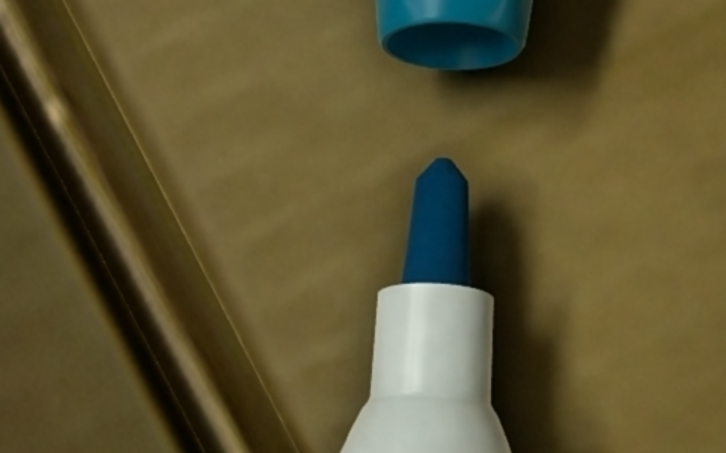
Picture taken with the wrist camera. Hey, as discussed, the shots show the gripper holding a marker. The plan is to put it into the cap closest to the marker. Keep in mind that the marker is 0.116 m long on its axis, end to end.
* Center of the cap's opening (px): [451, 47]
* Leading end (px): [442, 160]
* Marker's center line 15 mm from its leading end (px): [433, 331]
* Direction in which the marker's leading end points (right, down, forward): [0.05, -1.00, 0.03]
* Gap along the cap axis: 8.9 mm
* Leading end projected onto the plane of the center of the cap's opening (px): [448, 56]

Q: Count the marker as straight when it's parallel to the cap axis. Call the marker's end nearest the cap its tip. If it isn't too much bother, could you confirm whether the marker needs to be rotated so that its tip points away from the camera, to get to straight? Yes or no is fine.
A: No

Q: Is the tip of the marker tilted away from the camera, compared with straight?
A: Yes

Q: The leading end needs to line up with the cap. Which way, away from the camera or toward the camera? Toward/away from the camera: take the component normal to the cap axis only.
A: Toward

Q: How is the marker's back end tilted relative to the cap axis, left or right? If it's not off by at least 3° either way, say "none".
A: none
